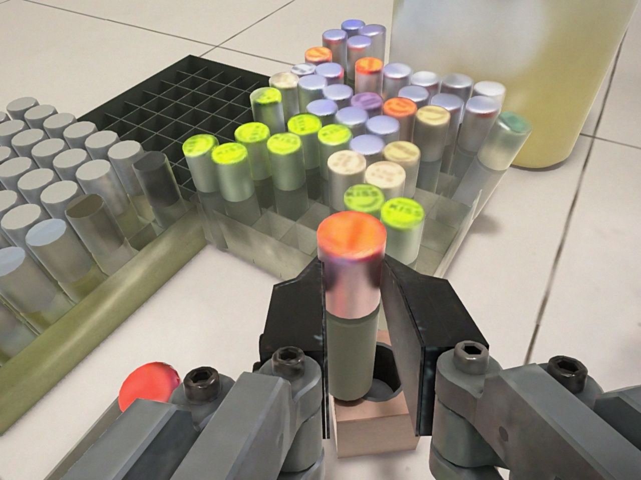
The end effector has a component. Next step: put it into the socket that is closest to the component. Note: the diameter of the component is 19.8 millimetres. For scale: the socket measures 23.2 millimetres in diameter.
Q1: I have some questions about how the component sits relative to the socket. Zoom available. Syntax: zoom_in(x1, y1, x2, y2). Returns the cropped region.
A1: zoom_in(230, 230, 480, 480)
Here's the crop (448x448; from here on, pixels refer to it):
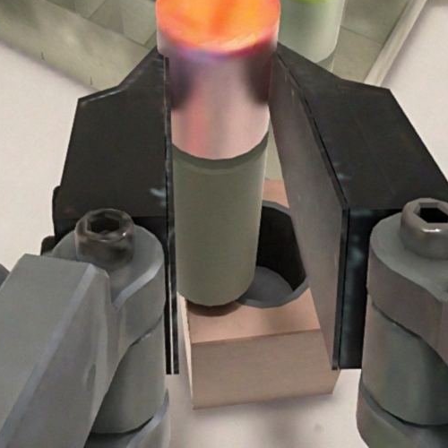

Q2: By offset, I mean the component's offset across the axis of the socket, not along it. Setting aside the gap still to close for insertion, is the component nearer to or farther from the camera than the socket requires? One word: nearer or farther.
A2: nearer

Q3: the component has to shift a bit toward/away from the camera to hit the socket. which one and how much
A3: away, 6.5 mm

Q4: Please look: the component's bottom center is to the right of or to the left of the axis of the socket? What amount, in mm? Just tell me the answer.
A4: Left, 11.1 mm

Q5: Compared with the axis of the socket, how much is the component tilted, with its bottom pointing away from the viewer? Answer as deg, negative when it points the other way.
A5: -6
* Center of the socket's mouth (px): [260, 251]
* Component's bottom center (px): [209, 268]
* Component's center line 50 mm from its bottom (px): [214, 119]
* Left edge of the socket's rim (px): [209, 246]
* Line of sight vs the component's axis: 31°
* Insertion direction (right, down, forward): [0.04, 0.68, 0.74]
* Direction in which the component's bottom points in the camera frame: [0.02, 0.75, 0.66]
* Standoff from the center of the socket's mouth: 2.6 mm
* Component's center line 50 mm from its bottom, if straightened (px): [211, 144]
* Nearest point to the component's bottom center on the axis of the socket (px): [260, 246]
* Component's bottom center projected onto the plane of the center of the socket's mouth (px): [209, 273]
